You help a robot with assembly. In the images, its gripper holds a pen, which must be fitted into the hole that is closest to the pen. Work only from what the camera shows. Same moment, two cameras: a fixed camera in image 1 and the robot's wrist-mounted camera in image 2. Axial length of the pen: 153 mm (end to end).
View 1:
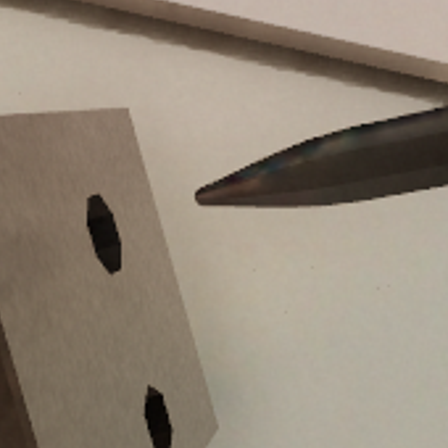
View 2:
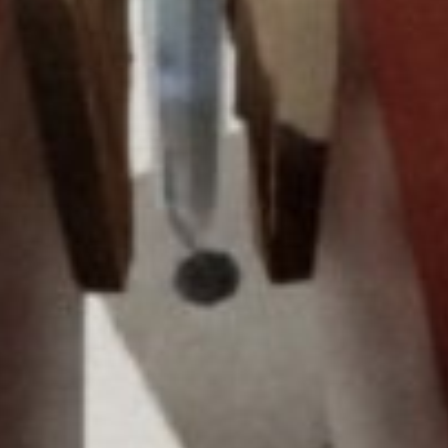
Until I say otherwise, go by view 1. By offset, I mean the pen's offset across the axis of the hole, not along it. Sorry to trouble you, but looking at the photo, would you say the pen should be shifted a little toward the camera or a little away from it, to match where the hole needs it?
away

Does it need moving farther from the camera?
Yes.

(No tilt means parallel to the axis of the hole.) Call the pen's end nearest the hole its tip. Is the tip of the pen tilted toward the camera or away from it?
away

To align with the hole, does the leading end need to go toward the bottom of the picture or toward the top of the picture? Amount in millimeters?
1.1 mm down

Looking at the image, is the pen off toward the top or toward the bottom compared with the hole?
It's off toward the top of the image.

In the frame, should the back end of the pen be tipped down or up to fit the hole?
up

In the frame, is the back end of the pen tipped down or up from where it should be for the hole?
down

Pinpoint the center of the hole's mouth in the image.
(104, 234)

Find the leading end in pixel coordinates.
(195, 198)

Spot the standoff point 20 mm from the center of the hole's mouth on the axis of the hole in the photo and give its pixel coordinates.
(282, 186)

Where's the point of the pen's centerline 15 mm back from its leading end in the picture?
(332, 169)

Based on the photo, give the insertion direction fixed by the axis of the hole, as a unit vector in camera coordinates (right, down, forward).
[-0.94, 0.25, 0.21]

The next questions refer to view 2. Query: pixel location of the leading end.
(194, 247)

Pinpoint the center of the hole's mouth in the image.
(207, 277)

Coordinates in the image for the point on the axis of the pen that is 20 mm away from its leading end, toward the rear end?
(188, 168)

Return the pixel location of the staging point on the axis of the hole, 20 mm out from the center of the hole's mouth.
(183, 189)

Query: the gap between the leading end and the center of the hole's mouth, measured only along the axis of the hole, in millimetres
11.4

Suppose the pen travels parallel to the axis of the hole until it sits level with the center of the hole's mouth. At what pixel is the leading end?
(207, 294)

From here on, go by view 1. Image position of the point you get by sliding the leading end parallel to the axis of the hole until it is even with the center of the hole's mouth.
(94, 226)
